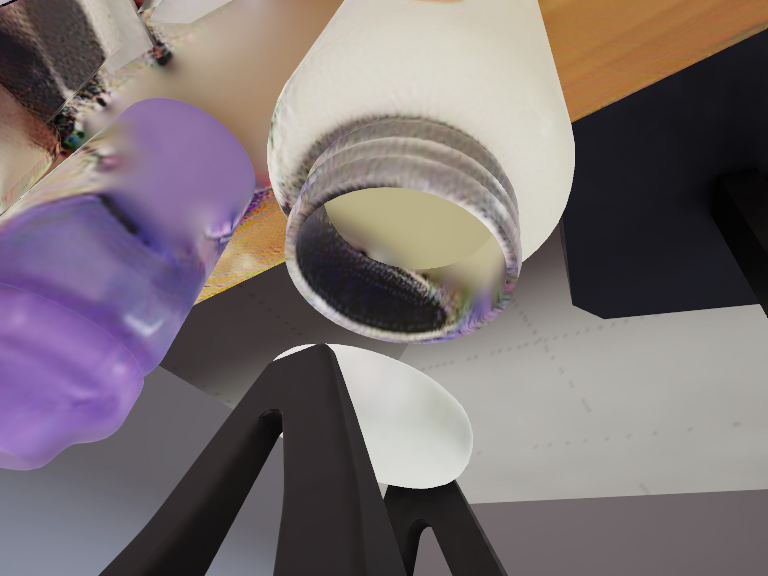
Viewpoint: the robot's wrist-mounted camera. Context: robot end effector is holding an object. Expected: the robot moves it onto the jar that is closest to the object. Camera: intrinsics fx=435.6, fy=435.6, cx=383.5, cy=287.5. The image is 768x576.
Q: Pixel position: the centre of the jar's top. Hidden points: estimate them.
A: (397, 276)
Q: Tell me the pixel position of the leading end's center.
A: (373, 391)
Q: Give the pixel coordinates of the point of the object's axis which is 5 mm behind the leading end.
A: (366, 410)
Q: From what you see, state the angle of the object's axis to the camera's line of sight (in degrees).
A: 68°
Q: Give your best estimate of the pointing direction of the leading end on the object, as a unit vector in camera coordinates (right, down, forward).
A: [0.30, -0.76, 0.57]
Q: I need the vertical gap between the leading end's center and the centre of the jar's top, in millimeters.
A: 10.1 mm
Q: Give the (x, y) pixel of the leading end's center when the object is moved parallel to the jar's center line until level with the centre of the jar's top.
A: (379, 356)
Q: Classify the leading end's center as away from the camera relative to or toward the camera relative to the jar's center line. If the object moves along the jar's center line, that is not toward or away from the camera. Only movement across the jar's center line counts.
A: Away
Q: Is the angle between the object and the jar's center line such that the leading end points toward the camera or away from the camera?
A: Toward
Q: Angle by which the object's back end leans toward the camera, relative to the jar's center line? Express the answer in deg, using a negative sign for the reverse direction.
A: -6
